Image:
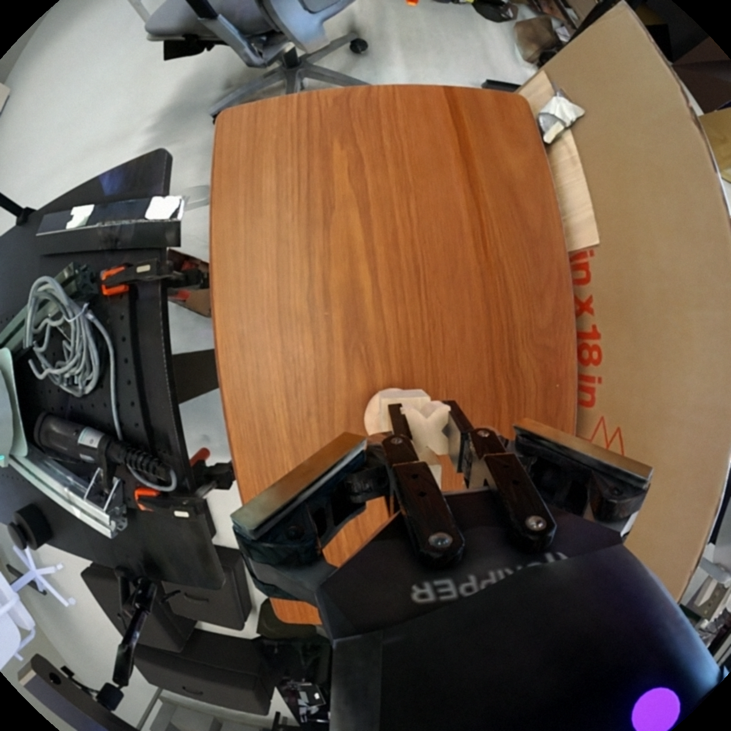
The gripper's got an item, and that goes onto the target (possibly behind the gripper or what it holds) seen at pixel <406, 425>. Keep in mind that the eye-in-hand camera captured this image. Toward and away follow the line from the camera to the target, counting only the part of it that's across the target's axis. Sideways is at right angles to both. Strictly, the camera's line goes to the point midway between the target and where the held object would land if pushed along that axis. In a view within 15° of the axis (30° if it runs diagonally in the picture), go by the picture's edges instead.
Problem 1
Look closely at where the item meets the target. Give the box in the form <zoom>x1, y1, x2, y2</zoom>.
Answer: <zoom>350, 360, 470, 480</zoom>
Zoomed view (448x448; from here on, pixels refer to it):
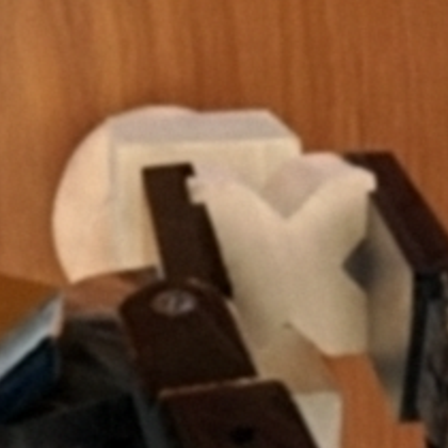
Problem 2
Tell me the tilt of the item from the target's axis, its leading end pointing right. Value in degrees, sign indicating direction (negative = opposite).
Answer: -3
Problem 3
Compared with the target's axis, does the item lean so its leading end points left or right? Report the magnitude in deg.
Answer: left, 3°
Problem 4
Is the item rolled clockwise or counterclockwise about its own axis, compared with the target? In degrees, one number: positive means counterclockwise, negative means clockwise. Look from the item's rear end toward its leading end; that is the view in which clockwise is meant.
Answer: 0
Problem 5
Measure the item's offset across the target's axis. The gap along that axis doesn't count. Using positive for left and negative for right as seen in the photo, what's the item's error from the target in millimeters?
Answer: -6.7 mm
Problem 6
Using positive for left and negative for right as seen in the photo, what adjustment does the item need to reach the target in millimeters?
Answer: +6.7 mm
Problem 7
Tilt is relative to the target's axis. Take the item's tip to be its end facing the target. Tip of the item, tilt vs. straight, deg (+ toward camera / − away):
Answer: -4°
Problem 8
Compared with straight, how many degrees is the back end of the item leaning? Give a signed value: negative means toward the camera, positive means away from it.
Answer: -4°
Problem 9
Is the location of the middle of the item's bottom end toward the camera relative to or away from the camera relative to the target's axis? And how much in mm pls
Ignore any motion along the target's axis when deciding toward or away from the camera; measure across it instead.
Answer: toward, 2.7 mm
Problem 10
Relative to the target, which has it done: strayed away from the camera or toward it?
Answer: toward
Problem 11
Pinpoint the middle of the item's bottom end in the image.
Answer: [255, 238]
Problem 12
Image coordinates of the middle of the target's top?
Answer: [211, 247]
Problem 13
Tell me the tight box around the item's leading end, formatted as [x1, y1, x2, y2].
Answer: [171, 152, 335, 322]
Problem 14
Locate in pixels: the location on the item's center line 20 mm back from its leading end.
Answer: [280, 264]
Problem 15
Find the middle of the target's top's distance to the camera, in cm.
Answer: 19.7 cm
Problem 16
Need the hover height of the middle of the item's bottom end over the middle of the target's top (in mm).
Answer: 14.6 mm
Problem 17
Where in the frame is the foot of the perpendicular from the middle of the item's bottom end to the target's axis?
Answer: [222, 273]
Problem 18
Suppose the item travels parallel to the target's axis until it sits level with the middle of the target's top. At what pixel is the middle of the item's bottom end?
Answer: [241, 213]
